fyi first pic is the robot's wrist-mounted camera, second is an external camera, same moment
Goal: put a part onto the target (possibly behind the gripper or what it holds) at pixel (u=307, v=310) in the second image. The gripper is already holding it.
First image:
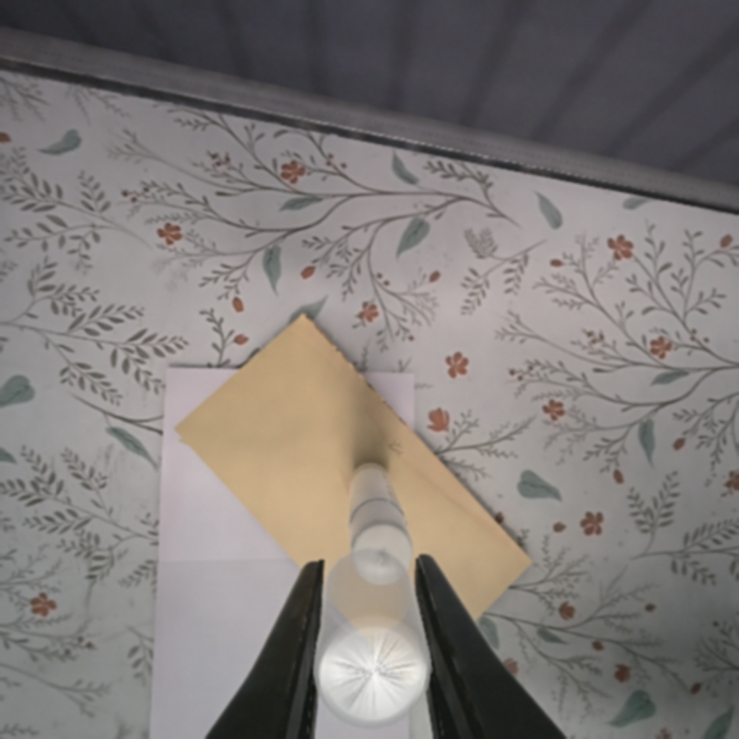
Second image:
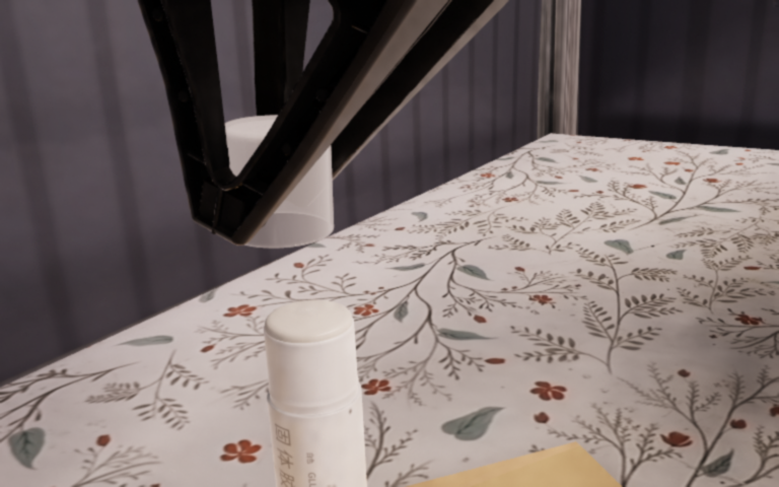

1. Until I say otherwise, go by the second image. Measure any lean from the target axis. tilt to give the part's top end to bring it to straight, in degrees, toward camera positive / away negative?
-2°

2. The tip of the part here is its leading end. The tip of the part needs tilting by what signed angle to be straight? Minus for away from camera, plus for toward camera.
+2°

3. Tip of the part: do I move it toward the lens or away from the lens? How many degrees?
Toward the lens, 2°

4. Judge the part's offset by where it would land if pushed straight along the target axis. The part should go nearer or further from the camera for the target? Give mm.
Further, 4 mm.

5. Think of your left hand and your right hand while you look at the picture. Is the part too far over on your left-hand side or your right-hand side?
It's too far over on the left-hand side.

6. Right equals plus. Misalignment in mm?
-5 mm

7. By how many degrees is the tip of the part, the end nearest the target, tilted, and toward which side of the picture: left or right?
3° to the left

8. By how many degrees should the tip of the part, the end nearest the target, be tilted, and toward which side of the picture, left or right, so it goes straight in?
3° to the right

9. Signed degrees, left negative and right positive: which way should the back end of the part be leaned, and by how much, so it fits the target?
-3°
